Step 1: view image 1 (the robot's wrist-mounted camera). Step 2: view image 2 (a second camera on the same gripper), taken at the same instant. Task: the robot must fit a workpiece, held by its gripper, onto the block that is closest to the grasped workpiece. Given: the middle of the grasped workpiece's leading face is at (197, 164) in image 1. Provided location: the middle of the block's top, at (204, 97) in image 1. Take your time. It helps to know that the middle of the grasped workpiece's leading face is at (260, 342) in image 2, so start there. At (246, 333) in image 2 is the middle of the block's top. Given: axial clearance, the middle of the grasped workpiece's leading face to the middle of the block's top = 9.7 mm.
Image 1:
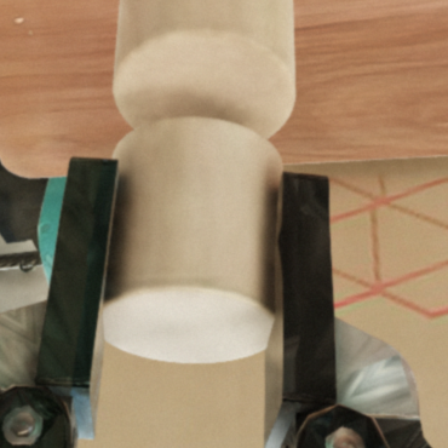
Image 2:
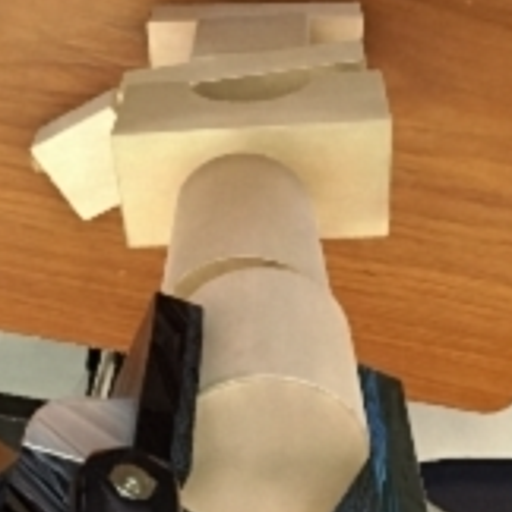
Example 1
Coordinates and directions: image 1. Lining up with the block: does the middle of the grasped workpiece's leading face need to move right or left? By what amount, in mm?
right, 0.4 mm

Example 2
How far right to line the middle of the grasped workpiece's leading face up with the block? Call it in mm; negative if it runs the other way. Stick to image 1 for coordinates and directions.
0.4

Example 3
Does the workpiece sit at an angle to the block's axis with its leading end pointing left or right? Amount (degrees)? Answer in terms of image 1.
0 degrees

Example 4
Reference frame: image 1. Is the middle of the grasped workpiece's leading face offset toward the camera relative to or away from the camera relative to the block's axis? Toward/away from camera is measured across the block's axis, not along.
away

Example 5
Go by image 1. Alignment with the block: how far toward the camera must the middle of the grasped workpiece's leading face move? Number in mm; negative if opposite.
6.1

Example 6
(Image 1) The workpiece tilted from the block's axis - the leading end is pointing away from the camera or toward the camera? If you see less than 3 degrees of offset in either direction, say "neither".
toward

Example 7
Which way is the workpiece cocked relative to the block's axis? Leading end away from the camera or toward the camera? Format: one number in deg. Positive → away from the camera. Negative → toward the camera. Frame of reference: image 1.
-5
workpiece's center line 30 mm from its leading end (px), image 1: (186, 329)
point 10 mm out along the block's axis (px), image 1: (201, 142)
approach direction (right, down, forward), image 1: [0.03, -0.77, 0.63]
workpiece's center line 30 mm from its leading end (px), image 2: (264, 462)
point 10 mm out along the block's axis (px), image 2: (244, 369)
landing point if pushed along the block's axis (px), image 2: (261, 307)
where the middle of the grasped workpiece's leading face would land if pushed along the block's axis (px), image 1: (200, 121)

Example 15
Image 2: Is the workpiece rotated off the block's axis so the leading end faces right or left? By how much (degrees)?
left, 2 degrees
